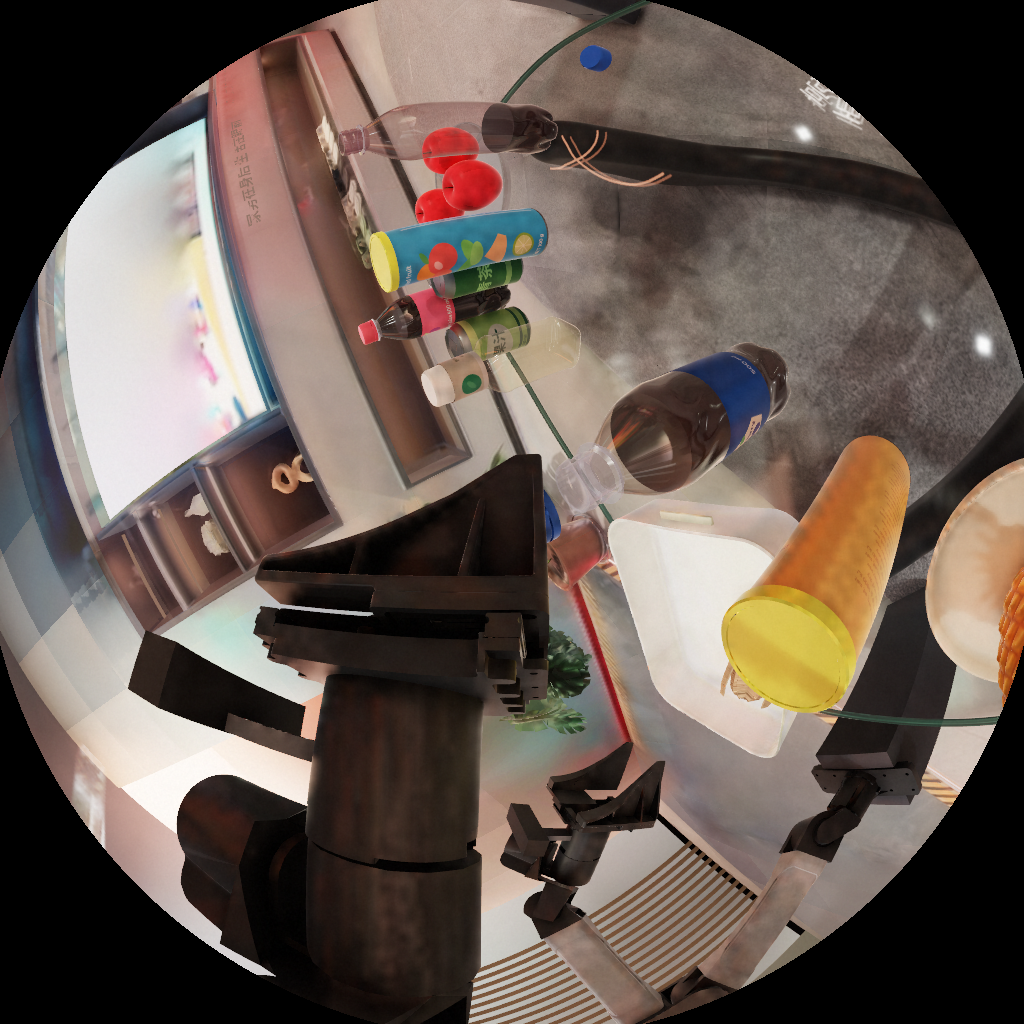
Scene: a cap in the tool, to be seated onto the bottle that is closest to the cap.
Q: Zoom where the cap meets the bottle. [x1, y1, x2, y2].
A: [480, 440, 610, 570]
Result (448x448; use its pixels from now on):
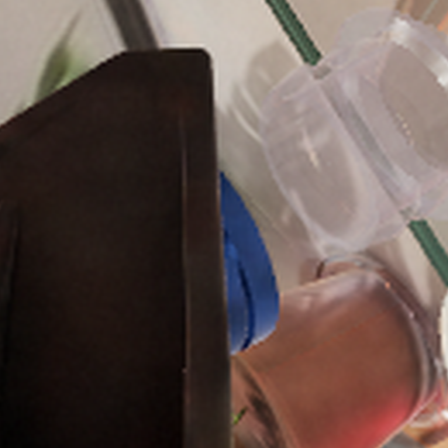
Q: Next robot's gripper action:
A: It's lined up and straight, so push it straight on.
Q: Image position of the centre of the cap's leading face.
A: (205, 234)
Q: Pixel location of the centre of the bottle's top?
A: (316, 170)
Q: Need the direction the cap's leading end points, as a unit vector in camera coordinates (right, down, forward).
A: [0.83, -0.46, 0.31]
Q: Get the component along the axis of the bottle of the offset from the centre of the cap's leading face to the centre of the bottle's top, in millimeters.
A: 19.0 mm
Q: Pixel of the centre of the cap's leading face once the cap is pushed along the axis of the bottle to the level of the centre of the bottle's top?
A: (316, 170)
